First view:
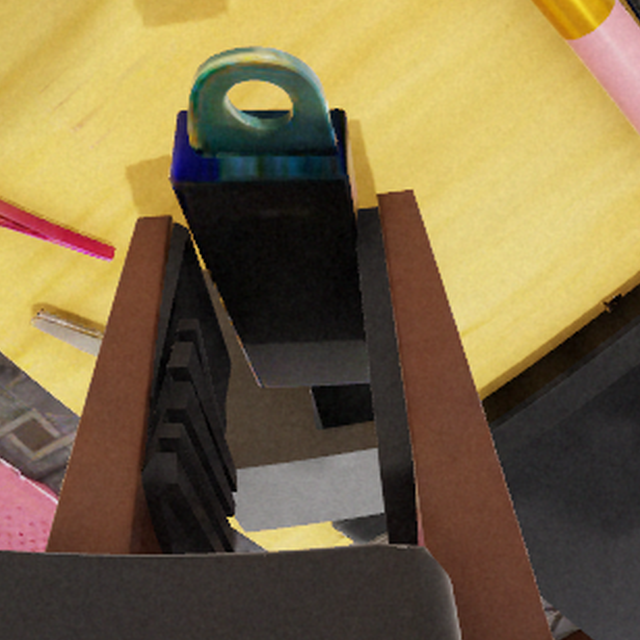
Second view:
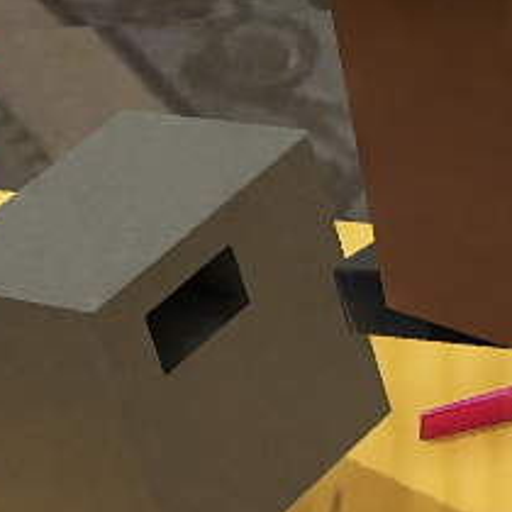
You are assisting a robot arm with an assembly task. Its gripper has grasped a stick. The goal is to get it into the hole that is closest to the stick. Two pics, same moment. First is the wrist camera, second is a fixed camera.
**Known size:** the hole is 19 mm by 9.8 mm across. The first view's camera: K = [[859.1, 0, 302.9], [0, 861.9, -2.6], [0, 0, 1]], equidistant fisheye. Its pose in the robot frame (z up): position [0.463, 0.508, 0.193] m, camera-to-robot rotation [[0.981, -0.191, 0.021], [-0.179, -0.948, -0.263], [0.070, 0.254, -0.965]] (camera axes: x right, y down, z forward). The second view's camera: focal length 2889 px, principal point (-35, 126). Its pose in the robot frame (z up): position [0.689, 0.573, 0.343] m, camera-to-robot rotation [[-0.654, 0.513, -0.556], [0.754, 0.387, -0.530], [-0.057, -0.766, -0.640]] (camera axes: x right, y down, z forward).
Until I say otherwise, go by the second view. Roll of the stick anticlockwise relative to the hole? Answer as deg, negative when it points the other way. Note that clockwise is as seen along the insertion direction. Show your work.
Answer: Across its leading end, its midline runs from (373, 238) to (390, 303)
Matched to the hole, that would run from (371, 239) to (393, 301)
So it's rolled about 7° clockwise
So: -7
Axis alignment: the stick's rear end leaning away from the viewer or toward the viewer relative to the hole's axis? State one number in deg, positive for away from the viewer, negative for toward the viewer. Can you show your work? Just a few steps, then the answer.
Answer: Leading end at (382, 270)
10 mm back along its center line: (442, 275)
If it were straight, that would be at (444, 280)
The difference has a component of 3.1 px toward the viewer
At about 4.82 px/mm, that's 3.1 / 4.82 = 0.6 mm
Its rear end leans asin(0.6 / 10) = 3° that way, so its leading end points away from the viewer
So: -3
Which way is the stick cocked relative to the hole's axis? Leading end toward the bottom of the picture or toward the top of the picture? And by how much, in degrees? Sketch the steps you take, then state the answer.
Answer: Leading end at (382, 270)
10 mm back along its center line: (442, 275)
If it were straight, that would be at (444, 280)
The difference has a component of 3.9 px toward the top of the picture
At about 7.93 px/mm, that's 3.9 / 7.93 = 0.5 mm
Its rear end leans asin(0.5 / 10) = 3° that way, so its leading end points toward the bottom of the picture
So: down, 3°
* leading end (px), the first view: (318, 360)
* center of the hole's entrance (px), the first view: (363, 398)
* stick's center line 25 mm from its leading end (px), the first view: (298, 281)
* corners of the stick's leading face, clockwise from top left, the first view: (260, 337), (375, 330), (378, 383), (259, 390)
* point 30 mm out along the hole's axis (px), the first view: (346, 316)
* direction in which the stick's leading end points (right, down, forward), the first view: [0.11, 0.75, 0.65]
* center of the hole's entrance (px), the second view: (198, 309)
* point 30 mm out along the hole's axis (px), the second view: (371, 339)
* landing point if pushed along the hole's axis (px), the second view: (208, 243)
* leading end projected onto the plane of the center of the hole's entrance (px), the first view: (339, 437)
